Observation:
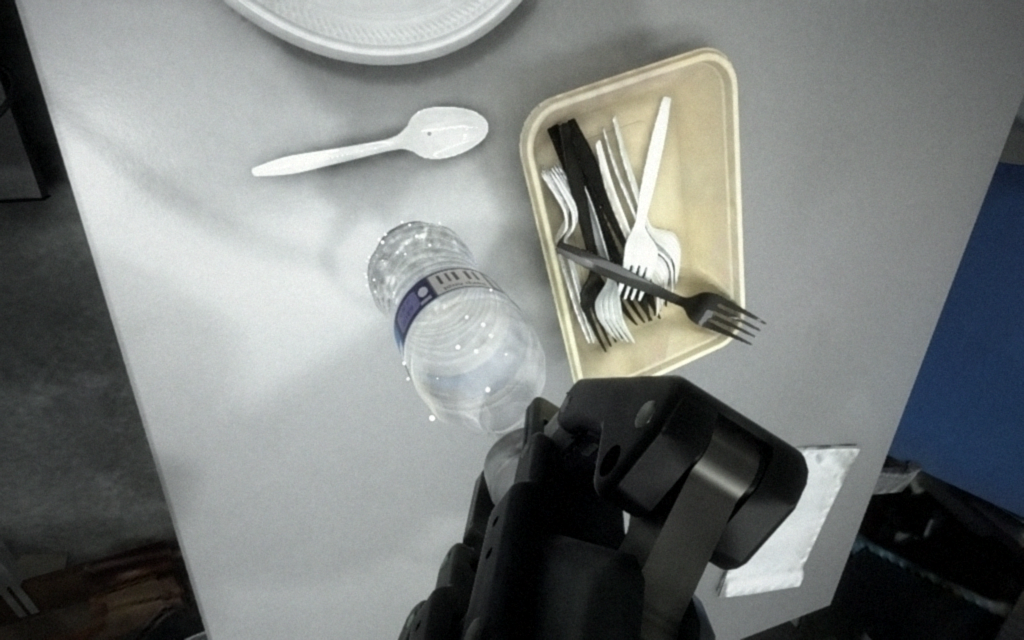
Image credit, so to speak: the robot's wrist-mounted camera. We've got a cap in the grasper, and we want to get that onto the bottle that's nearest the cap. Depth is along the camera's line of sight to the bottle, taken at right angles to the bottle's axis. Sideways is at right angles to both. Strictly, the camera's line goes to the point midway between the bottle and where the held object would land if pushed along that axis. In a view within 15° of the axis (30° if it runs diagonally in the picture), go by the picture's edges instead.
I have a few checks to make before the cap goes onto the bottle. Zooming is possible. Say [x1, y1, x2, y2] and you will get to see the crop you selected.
[430, 340, 620, 530]
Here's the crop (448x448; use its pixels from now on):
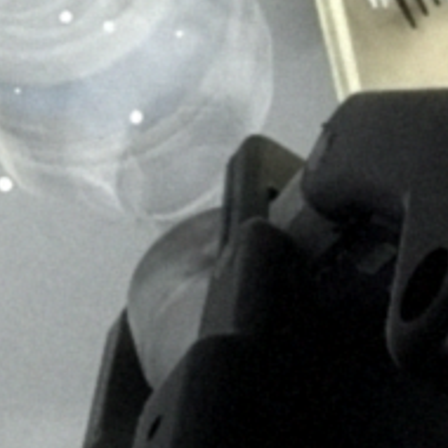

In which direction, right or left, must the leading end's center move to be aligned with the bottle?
right

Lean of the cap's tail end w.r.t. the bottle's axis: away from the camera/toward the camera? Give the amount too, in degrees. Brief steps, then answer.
If it were straight, the cap would be seen about 44° from end-on
It's seen about 42° from end-on
Its tail end leans 44 - 42 = 2° toward the camera, so its leading end points away from the camera
Answer: 2 degrees toward

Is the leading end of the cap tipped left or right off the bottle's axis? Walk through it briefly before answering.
Leading end at [225, 285]
10 mm back along its center line: [243, 331]
If it were straight, that would be at [251, 329]
The difference has a component of 7.6 px left
At about 7.28 px/mm, that's 7.6 / 7.28 = 1.0 mm
Its tail end leans asin(1.0 / 10) = 6° that way, so its leading end points right
Answer: right

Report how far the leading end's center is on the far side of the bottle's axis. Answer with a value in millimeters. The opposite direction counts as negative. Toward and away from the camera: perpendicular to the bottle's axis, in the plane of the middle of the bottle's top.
-3.8

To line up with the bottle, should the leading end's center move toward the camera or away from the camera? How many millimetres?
3.8 mm away
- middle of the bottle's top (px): [205, 198]
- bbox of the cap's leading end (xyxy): [125, 200, 322, 366]
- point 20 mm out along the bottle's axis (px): [252, 273]
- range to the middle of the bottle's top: 21.3 cm
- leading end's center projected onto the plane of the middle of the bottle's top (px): [172, 197]
